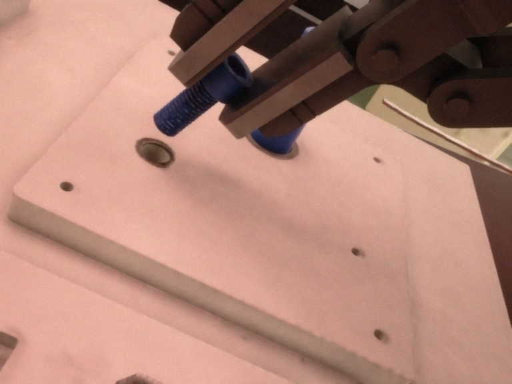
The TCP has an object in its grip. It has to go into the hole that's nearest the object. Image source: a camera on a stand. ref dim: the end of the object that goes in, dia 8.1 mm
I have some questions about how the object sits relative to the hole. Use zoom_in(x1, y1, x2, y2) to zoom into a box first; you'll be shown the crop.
zoom_in(70, 40, 250, 220)
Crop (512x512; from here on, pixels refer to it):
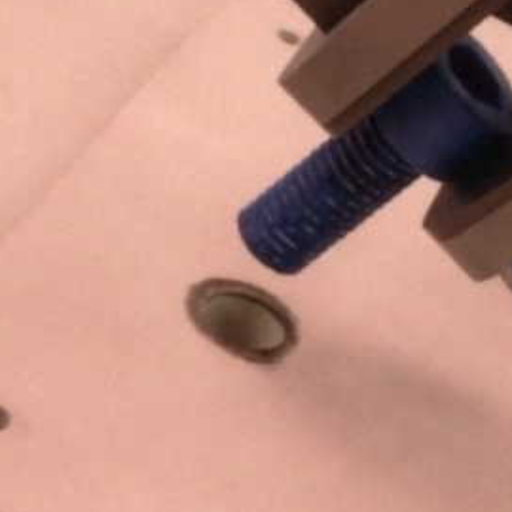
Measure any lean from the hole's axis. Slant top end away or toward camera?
away
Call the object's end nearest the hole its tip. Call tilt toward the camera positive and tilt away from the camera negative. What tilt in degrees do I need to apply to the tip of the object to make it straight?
+2°
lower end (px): (268, 243)
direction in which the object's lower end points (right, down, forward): [-0.74, 0.48, 0.48]
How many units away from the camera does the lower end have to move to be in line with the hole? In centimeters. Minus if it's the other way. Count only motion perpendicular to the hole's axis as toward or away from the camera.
+0.3
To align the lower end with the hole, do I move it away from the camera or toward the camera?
away
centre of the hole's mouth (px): (244, 319)
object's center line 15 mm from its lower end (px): (374, 157)
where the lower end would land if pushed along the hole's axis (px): (230, 330)
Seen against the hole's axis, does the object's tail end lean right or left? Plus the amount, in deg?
23° right
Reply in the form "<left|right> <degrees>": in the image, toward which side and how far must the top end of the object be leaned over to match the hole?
left 23
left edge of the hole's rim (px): (204, 301)
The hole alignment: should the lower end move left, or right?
right
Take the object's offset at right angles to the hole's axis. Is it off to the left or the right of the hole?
left
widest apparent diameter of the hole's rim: 86 px
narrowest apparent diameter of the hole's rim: 51 px
